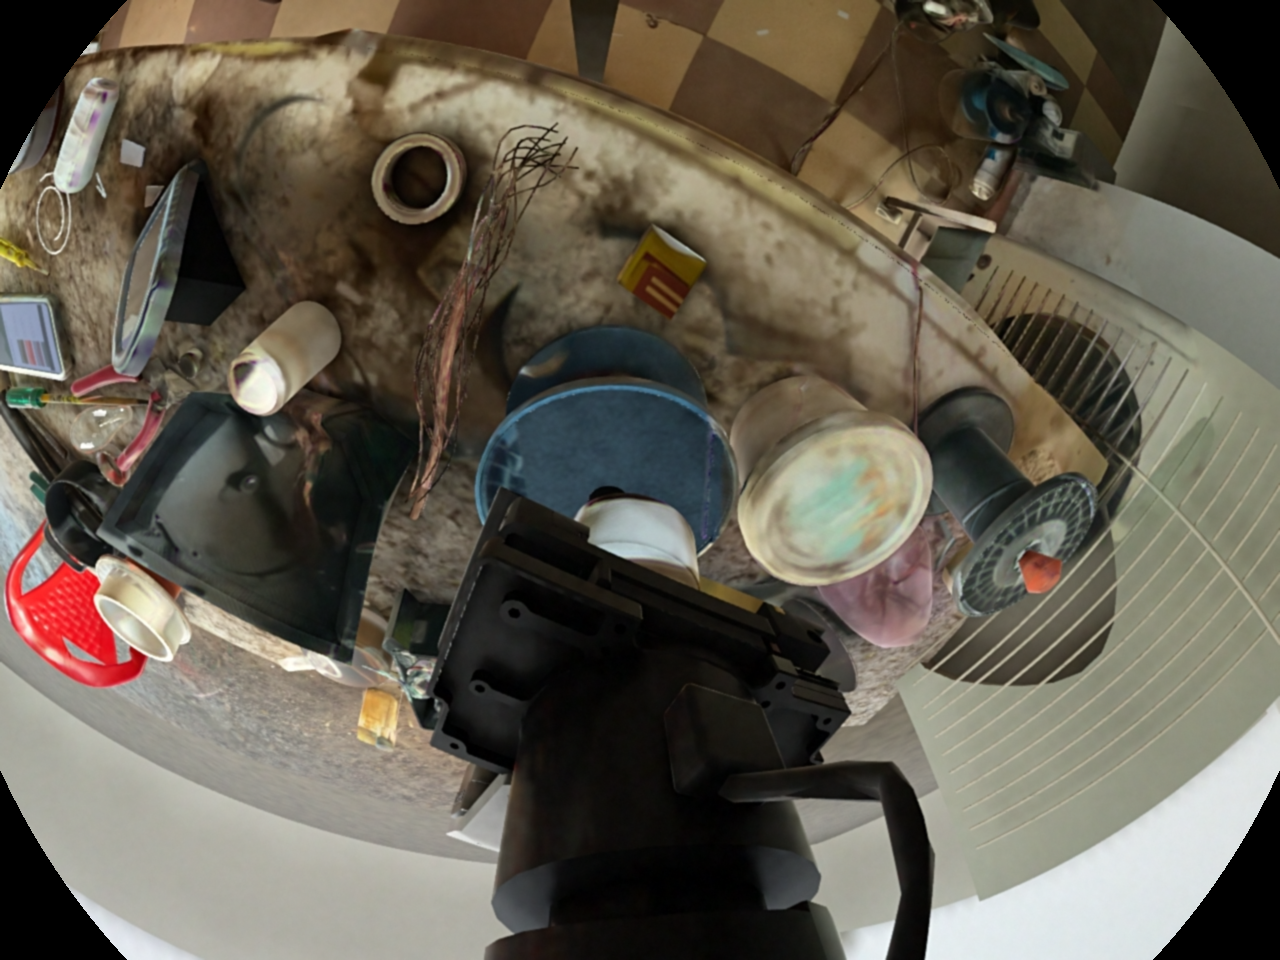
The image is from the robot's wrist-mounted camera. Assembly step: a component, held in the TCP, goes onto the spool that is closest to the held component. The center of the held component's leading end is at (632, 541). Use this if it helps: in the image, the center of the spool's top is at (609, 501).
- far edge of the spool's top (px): (618, 583)
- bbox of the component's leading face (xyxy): [571, 491, 695, 583]
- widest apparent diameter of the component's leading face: 125 px
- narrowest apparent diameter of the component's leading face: 90 px
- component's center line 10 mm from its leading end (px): (628, 558)
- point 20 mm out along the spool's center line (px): (611, 529)
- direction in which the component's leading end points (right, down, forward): [0.13, -0.59, 0.80]
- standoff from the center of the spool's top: 38 mm
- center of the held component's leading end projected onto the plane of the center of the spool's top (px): (625, 484)

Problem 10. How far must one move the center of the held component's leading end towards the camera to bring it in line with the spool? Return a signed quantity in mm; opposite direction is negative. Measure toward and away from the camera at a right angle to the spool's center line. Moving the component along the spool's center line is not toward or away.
-10

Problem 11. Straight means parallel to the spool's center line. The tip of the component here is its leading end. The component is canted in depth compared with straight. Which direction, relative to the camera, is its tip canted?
Away from the camera

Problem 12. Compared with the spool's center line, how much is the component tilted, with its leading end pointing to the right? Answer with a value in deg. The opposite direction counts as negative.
13

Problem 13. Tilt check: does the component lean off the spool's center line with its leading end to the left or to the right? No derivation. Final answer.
right

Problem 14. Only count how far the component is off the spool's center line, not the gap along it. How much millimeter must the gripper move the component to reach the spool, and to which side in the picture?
9 mm to the left
